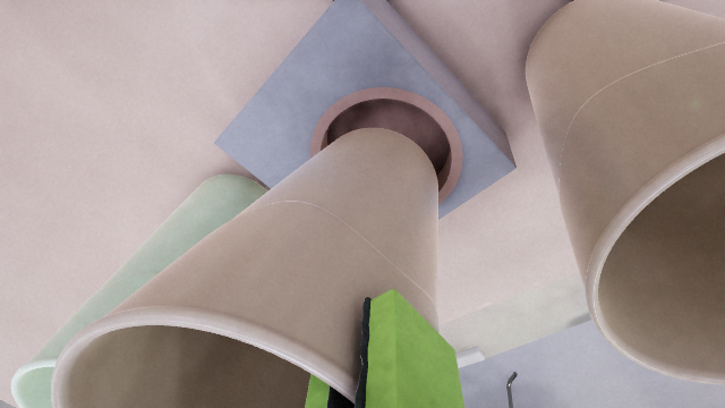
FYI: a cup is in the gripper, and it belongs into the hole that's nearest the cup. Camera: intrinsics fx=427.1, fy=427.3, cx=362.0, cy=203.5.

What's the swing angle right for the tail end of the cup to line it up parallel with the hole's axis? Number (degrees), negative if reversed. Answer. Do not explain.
7.1
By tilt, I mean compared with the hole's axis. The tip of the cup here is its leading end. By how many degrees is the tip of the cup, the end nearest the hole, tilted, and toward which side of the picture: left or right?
7.1° to the right
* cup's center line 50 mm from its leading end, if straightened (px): [365, 247]
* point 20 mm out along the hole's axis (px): [381, 181]
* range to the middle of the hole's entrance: 23.3 cm
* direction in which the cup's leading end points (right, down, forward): [0.23, -0.43, 0.87]
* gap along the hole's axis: 7.4 mm
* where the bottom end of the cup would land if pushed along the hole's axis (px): [378, 178]
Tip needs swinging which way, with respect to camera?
Toward the camera.
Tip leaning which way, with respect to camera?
Away from the camera.
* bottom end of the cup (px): [376, 186]
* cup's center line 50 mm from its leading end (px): [354, 231]
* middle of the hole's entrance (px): [384, 161]
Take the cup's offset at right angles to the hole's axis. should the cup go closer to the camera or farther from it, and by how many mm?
closer to the camera, 12.0 mm
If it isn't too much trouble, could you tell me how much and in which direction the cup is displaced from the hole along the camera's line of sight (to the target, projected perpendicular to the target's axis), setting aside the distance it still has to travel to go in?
12.0 mm away from the camera
